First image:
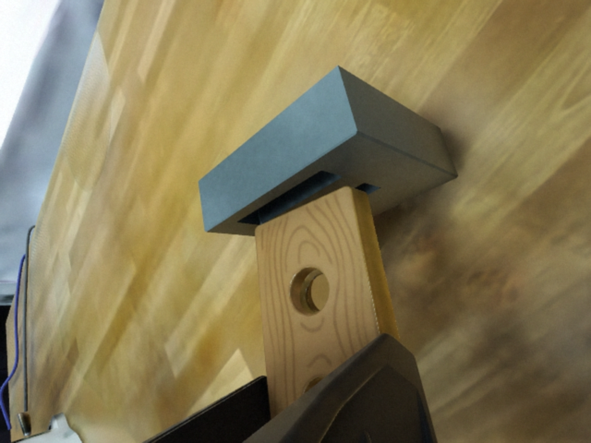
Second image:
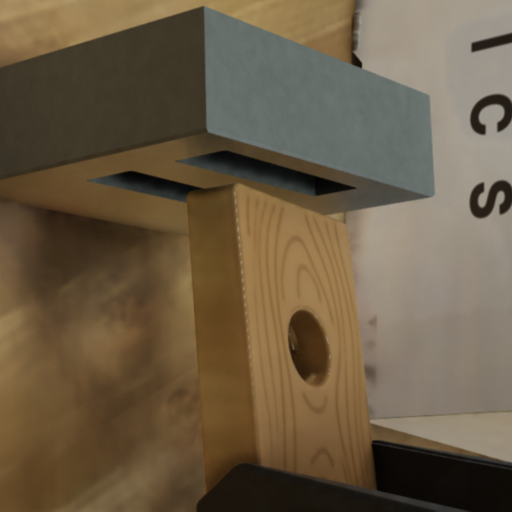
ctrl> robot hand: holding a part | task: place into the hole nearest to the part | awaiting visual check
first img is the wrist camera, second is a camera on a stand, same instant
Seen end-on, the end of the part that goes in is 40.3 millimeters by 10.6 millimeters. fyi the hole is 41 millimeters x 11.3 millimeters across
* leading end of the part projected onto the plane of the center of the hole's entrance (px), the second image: x=271, y=182
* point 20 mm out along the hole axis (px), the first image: x=298, y=259

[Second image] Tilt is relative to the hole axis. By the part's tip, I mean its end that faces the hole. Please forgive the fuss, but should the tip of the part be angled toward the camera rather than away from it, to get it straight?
Yes
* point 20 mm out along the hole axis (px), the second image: x=275, y=284
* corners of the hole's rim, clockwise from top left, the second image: x=174, y=161, x=225, y=150, x=360, y=187, x=312, y=196
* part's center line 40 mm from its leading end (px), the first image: x=325, y=334
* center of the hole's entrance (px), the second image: x=272, y=175
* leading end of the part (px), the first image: x=305, y=208
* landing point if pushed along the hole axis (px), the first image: x=303, y=197
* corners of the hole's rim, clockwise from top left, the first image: x=236, y=222, x=320, y=169, x=344, y=176, x=260, y=225
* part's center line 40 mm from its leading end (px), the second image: x=290, y=420
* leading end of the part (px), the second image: x=272, y=203
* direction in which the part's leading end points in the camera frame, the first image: [-0.13, -0.92, 0.36]

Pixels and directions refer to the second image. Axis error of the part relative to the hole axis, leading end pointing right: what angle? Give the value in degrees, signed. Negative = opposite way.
-3

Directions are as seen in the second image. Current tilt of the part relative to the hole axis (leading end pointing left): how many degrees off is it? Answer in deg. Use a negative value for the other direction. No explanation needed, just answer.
3

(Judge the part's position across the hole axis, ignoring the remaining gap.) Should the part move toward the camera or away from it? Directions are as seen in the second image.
toward

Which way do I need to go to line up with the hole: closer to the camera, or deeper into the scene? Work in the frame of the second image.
Closer to the camera.
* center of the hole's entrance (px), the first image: x=286, y=201

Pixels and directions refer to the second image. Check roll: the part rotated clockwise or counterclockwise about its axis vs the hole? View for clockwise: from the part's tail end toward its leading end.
clockwise
